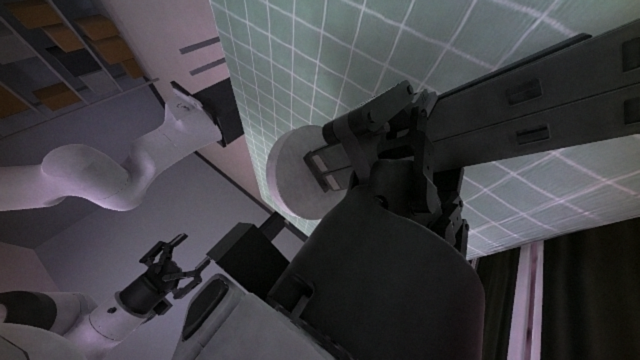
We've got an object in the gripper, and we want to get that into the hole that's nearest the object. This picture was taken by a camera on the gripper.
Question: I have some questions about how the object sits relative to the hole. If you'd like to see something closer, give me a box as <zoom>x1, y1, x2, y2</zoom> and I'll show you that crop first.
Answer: <zoom>240, 0, 590, 350</zoom>
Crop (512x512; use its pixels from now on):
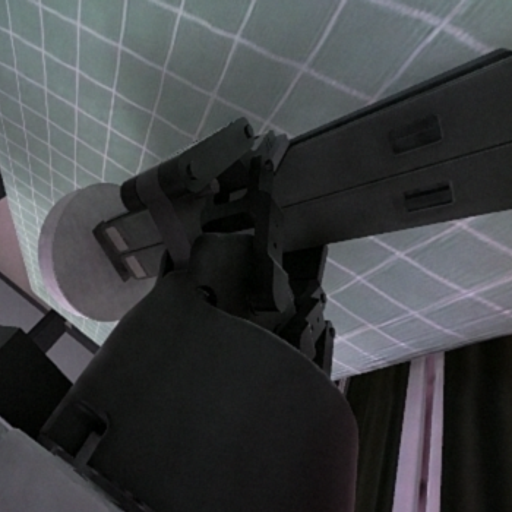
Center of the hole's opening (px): [114, 252]
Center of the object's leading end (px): [121, 250]
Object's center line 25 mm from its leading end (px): [141, 244]
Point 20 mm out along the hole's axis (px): [128, 252]
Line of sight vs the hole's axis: 39 degrees
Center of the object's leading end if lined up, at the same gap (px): [121, 252]
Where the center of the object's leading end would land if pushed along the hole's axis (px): [113, 251]
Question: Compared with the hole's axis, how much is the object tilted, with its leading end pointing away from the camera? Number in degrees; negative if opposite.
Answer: -5
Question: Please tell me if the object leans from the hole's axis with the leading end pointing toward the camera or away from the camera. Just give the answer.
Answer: Toward
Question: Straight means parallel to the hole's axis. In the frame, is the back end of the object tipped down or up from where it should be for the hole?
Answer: up
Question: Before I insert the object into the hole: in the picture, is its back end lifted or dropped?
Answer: Lifted
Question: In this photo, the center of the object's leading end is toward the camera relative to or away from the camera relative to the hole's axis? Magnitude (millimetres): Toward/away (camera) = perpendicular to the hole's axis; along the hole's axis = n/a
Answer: Toward, 0.6 mm
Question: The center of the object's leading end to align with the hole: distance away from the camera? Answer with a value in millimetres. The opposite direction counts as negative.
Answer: 0.6
